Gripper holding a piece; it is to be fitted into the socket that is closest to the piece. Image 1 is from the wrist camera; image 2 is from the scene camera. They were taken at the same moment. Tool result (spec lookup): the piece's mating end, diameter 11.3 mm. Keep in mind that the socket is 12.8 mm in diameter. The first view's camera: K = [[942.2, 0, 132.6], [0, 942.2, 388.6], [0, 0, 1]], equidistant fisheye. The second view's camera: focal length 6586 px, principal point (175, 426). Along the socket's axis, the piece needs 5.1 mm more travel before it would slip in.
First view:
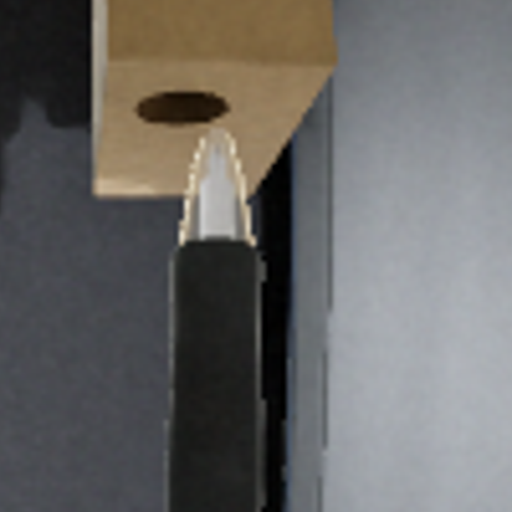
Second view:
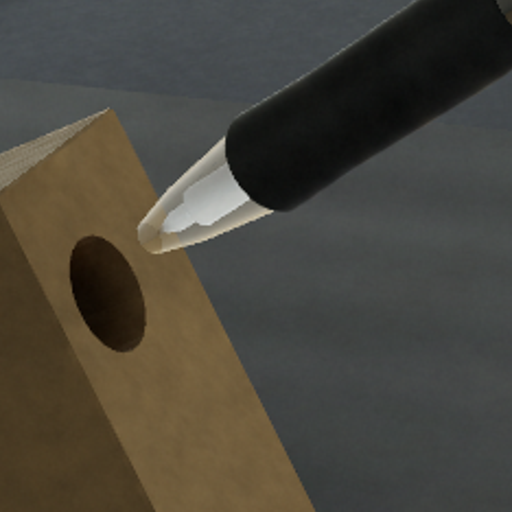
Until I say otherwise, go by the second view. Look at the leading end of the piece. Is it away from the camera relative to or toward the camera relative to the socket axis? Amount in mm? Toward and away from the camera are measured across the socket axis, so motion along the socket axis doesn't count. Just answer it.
3 mm away
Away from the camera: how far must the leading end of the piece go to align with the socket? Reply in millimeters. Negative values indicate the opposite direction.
-3
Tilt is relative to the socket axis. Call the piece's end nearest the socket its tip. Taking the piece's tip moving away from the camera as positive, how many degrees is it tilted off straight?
5°
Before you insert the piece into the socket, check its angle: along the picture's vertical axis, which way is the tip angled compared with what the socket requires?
Down
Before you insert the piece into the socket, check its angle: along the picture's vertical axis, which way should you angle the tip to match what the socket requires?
Up
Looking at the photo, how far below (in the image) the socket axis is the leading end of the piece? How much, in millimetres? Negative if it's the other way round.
-4
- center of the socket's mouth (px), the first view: (182, 109)
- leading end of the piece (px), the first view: (216, 136)
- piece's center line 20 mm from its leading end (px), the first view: (216, 275)
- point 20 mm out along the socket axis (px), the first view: (187, 250)
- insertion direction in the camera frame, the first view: [-0.02, -1.00, 0.09]
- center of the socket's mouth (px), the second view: (107, 293)
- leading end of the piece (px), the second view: (149, 238)
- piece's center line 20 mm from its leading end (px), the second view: (281, 153)
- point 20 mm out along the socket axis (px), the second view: (260, 232)
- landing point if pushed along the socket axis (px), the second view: (110, 253)
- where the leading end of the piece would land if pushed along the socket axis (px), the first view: (214, 100)
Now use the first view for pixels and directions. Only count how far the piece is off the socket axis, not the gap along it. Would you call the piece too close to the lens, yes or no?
Yes
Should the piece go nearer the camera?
No
